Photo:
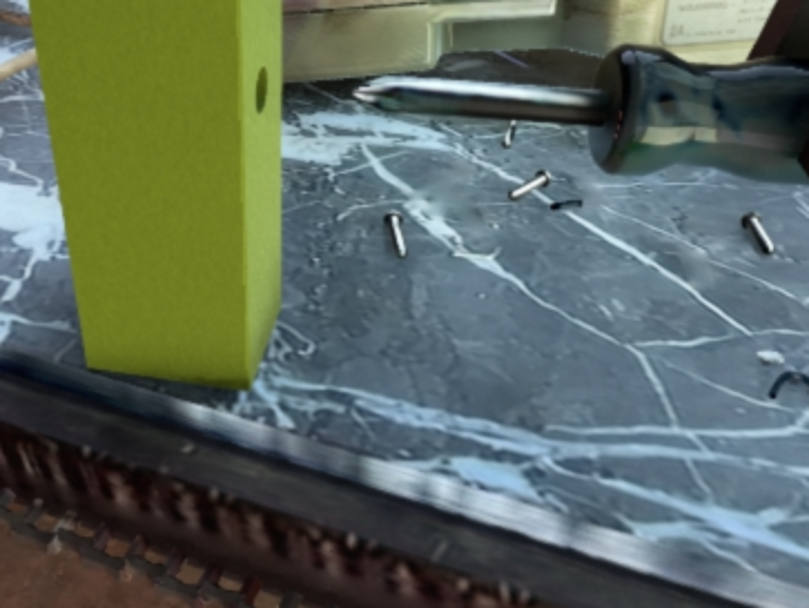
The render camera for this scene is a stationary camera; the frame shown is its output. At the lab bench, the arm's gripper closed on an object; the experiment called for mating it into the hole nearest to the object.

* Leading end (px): [352, 91]
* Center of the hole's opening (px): [261, 90]
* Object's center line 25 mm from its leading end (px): [508, 102]
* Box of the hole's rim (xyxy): [255, 66, 267, 114]
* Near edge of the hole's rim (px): [255, 90]
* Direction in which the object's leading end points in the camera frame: [-1.00, -0.07, 0.00]
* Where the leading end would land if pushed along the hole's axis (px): [251, 81]

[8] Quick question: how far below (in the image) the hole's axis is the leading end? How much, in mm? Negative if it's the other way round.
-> -1

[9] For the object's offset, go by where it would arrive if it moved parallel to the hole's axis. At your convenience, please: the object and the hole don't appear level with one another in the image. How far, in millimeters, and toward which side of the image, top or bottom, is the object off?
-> Toward the top, 1 mm

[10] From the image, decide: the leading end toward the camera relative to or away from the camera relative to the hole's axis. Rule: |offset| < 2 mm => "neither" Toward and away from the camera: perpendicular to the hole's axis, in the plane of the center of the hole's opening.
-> Toward

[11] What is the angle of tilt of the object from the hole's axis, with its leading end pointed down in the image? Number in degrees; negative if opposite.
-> 2

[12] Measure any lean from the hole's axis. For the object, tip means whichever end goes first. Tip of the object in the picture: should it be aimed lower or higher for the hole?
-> higher

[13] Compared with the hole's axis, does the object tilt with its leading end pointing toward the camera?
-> Yes

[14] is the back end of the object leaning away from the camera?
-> yes
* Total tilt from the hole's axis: 7°
